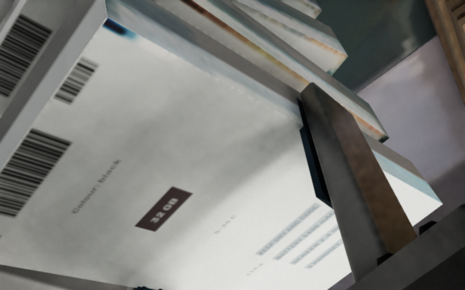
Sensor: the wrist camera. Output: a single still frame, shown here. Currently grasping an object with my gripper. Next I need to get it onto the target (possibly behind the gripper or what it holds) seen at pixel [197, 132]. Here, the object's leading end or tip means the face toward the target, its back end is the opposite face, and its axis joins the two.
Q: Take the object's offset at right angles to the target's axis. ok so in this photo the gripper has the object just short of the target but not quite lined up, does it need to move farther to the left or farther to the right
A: farther to the left
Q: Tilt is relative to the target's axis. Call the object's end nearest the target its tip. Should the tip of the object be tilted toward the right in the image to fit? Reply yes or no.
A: yes
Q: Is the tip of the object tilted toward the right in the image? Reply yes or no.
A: no
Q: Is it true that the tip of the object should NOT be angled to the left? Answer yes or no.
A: yes
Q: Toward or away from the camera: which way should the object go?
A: Toward the camera
